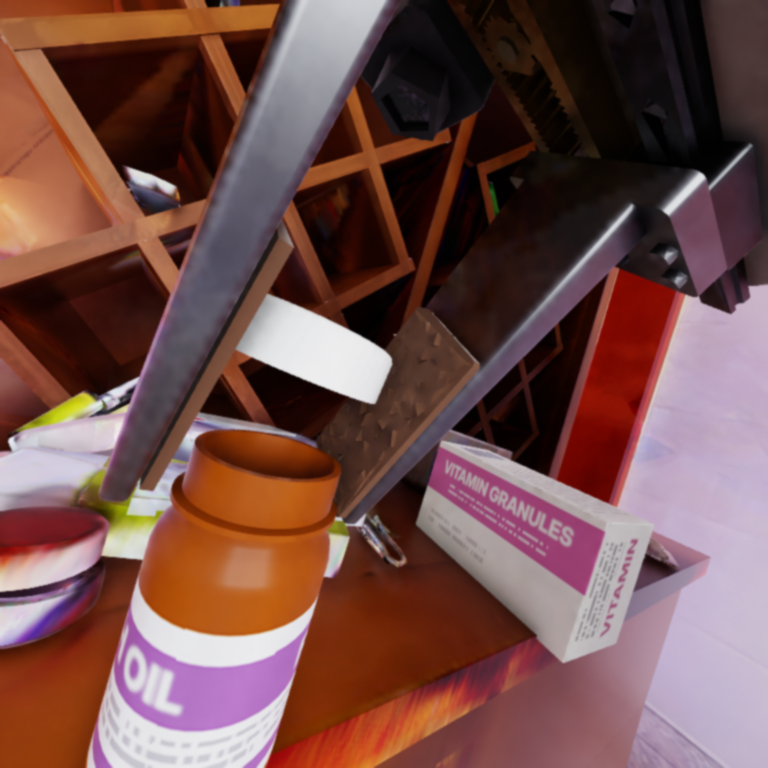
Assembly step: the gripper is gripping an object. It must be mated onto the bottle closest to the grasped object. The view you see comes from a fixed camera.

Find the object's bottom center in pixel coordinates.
[298, 370]
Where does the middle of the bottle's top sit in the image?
[273, 452]
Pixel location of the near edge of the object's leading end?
[296, 376]
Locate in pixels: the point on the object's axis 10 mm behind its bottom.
[316, 328]
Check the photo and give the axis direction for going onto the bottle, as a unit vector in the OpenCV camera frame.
[-0.29, 0.96, 0.02]
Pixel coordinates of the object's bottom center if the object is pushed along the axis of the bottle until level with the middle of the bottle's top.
[274, 452]
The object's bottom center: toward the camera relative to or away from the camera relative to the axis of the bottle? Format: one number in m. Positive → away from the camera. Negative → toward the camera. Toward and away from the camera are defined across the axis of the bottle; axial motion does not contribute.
0.000
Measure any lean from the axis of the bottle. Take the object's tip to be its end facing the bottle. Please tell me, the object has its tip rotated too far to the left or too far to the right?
Too far to the left.
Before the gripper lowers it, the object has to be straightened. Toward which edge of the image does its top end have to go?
Left
